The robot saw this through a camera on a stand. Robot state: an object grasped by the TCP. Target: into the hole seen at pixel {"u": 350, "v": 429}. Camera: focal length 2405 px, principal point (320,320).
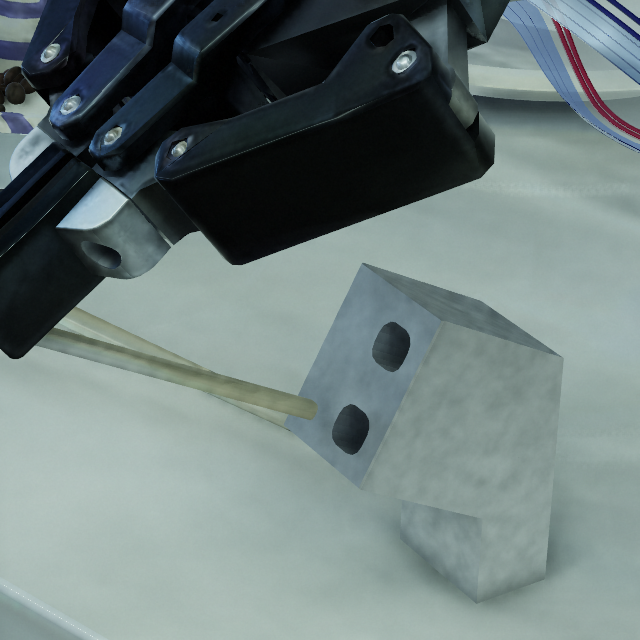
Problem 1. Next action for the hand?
Move the object 2.1 mm toward the bottom of the picture and 7.7 mm to the near side. Then guide it straight in.
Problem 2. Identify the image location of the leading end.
(309,409)
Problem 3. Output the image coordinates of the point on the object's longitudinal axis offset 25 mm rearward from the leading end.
(225,385)
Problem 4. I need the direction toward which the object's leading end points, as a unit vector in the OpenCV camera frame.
[0.73, 0.23, 0.64]
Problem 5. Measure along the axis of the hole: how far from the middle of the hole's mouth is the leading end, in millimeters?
6.4 mm
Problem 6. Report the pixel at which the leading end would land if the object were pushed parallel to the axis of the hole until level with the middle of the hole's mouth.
(330,415)
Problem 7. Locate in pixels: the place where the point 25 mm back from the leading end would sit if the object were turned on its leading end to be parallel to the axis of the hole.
(225,387)
